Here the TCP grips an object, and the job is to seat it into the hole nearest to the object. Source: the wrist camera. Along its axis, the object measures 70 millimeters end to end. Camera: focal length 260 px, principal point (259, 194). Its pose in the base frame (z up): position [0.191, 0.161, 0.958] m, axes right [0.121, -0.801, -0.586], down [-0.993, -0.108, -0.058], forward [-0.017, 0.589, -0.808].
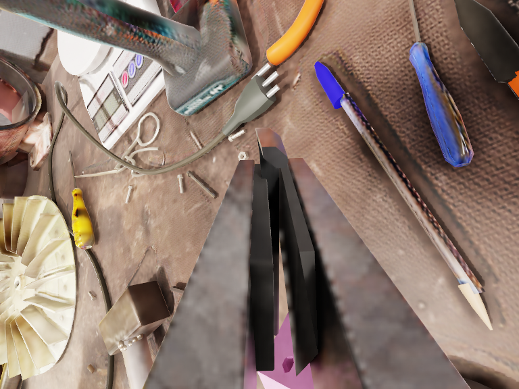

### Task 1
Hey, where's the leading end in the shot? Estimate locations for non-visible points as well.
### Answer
(277, 333)
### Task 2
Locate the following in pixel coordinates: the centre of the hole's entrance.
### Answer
(287, 364)
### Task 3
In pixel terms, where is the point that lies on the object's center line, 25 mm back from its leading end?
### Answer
(274, 279)
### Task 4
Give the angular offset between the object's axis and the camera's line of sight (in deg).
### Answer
34
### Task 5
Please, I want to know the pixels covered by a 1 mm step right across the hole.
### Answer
2.8
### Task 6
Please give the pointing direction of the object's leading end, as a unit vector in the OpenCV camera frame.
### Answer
[0.06, 0.88, 0.47]
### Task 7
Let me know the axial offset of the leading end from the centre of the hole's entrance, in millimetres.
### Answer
17.6
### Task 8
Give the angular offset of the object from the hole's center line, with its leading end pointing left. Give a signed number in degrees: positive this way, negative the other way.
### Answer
+10
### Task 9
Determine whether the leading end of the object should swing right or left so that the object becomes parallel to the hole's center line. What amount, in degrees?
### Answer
10 degrees right
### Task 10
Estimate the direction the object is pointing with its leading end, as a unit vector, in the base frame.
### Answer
[-0.87, 0.13, -0.47]
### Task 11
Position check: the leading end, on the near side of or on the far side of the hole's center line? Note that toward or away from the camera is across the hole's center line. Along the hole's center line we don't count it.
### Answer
Far side
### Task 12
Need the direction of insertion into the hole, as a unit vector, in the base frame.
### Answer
[-0.82, 0.00, -0.57]
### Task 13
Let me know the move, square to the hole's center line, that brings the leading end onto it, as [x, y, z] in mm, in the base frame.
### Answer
[-0.2, -0.6, 0.2]
